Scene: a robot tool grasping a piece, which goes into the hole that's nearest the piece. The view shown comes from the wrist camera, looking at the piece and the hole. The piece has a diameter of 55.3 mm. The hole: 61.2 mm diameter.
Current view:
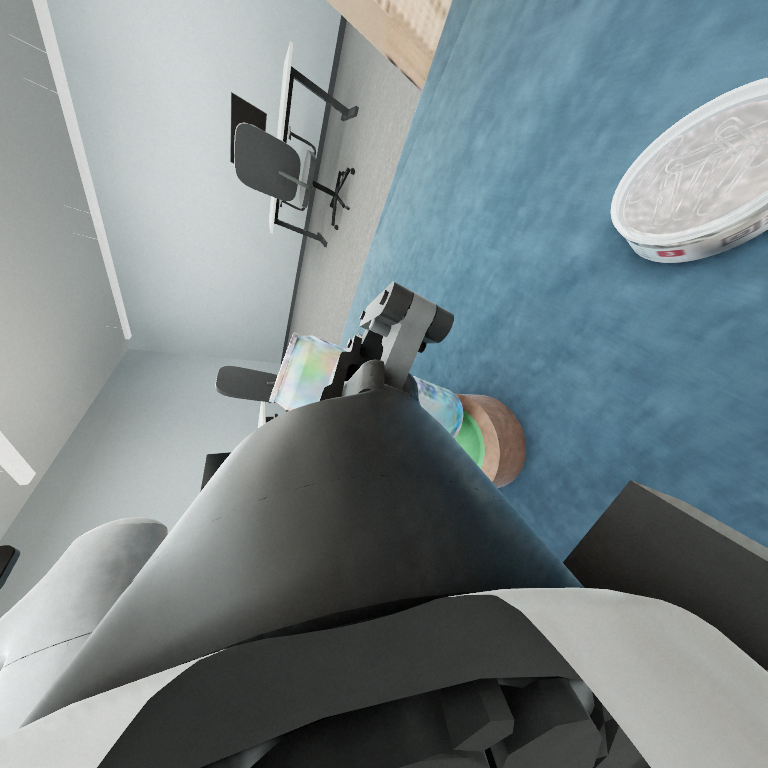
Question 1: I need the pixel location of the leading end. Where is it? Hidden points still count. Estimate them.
(443, 418)
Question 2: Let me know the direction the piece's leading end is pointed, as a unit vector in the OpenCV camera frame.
[0.86, 0.31, 0.40]
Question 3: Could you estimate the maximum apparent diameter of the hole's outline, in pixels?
68 px
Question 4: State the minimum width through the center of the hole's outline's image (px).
49 px
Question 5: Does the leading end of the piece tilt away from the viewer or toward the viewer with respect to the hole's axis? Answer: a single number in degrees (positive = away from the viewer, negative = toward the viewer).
-3.1
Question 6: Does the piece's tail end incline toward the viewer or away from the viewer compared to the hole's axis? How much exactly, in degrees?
away, 3.1 deg
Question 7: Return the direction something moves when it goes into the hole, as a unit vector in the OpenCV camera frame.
[0.85, 0.06, 0.53]
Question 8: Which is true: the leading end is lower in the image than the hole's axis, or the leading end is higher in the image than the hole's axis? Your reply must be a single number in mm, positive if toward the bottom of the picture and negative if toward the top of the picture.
-22.9
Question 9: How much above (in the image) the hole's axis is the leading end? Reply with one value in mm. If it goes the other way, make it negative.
22.9
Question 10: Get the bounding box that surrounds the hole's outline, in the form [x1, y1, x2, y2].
[429, 410, 480, 476]
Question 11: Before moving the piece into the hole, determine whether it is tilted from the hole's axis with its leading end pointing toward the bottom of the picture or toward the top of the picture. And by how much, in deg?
down, 16.0 deg
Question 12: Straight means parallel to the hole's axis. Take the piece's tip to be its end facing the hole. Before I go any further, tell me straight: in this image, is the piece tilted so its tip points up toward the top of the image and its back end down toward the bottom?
No
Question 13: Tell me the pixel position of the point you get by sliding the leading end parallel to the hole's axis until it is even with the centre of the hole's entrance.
(449, 418)
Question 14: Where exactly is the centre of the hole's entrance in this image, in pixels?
(451, 442)
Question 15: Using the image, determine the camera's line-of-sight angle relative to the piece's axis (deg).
49.7 deg
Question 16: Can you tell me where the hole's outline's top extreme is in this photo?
(447, 410)
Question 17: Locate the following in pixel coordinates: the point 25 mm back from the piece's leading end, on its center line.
(422, 412)
